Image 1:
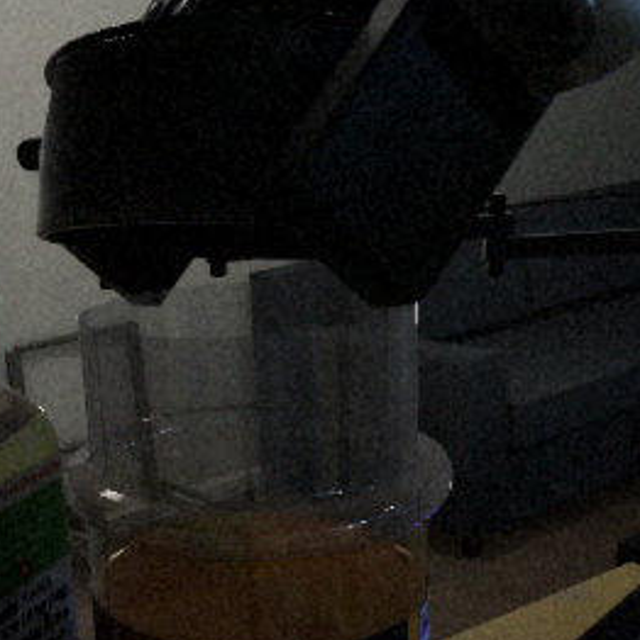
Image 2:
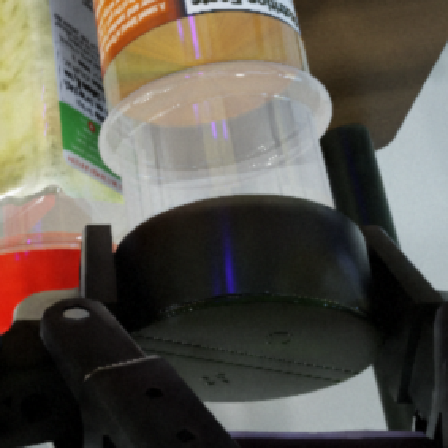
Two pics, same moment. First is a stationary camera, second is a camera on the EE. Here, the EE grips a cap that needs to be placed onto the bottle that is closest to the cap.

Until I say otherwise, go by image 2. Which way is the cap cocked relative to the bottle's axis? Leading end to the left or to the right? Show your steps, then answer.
Leading end at (235, 263)
20 mm back along its center line: (244, 348)
If it were straight, that would be at (251, 353)
The difference has a component of 6.2 px to the left
At about 4.86 px/mm, that's 6.2 / 4.86 = 1.3 mm
Its tail end leans asin(1.3 / 20) = 4° that way, so its leading end points to the right
Answer: Right

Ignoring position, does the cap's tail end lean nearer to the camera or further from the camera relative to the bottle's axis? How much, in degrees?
Nearer, 12 degrees

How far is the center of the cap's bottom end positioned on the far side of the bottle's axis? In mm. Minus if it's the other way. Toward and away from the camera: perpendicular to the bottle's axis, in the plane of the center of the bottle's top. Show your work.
Image 2: leading end at (235, 263), bottle at (216, 146)
Image 1: leading end at (236, 244), bottle at (248, 446)
Let g be the gap along the axis, d the offset away from image 2's camera, and s the offset to the right in image 2
s ≈ -0.4 mm
In image 2 it looks 26.1 mm out along the axis: 0.9 g + 0.44 d = 26.1
In image 1 it looks -0.5 mm across the axis (right is positive): -0.7 d + 0.71 s = -0.5
Solving: g = 28.8 mm, d = 0.3 mm
Answer: 0.3

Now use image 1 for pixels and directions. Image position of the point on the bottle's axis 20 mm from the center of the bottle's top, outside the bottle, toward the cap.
(243, 310)

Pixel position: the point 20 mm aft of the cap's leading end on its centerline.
(245, 95)

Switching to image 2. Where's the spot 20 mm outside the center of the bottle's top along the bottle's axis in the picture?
(230, 224)

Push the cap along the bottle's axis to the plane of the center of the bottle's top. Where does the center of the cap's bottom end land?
(214, 146)

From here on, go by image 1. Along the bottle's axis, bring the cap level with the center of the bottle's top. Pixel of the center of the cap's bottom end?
(245, 446)
